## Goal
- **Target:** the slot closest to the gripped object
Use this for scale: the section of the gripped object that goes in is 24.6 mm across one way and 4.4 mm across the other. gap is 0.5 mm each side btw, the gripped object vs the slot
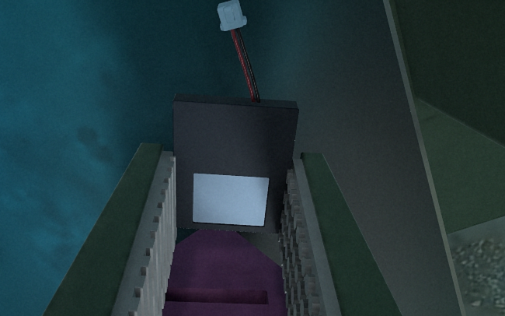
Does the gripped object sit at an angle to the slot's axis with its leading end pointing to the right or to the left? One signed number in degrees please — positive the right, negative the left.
0
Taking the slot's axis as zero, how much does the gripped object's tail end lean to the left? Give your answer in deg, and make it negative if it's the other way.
0
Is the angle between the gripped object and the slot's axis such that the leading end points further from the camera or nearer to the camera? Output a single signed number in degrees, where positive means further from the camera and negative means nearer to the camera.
9
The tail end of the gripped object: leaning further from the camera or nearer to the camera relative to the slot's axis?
nearer
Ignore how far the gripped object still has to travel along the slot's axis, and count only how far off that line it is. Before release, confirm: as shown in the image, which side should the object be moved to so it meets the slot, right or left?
Left
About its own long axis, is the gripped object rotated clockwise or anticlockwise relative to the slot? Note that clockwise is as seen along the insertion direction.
clockwise
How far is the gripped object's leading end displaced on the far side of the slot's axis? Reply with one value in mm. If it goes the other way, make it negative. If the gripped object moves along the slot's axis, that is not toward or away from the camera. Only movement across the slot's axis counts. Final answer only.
3
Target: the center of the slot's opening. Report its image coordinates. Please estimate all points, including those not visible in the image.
[214, 295]
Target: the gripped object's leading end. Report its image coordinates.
[228, 225]
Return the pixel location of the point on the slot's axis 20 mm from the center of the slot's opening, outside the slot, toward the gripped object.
[218, 221]
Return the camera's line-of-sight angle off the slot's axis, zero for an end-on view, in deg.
54 deg
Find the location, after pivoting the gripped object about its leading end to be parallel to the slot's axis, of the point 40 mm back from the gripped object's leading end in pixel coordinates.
[237, 45]
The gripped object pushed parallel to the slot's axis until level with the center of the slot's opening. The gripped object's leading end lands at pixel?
[224, 287]
